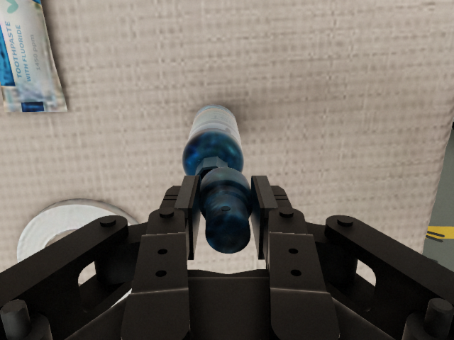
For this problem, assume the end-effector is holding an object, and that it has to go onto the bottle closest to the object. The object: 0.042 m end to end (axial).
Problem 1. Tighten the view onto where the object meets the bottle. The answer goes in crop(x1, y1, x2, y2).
crop(170, 140, 290, 260)
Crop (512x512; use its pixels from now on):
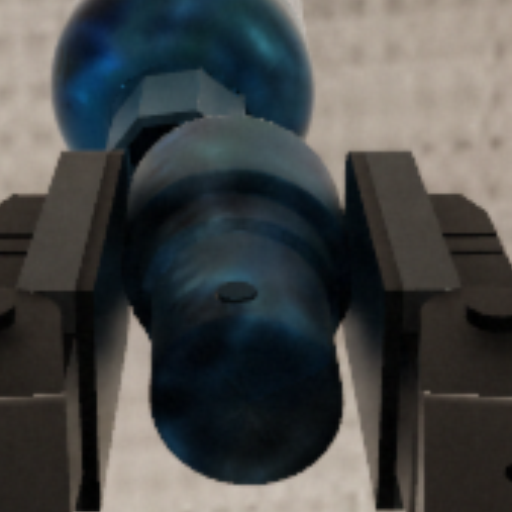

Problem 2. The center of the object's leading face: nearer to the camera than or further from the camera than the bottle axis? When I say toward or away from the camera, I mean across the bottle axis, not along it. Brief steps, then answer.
Leading end at (234, 210), bottle at (177, 181)
Gap along the axis ≈ 14.1 mm
Pushed straight on, it lands at (233, 165)
Its miss has a component of 17.5 px nearer to the camera
Scale that way ≈ 7.48 px/mm
Offset = 17.5 / 7.48 = 2.3 mm
Answer: nearer

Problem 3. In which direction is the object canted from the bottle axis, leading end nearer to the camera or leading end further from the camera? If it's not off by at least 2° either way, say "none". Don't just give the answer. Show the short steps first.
If it were straight, the object would be seen about 23° from end-on
It's seen about 24° from end-on
Its tail end leans 24 - 23 = 1° further from the camera, so its leading end points nearer to the camera
Answer: none
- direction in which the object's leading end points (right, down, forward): [-0.01, -0.35, 0.93]
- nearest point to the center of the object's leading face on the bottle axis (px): (174, 227)
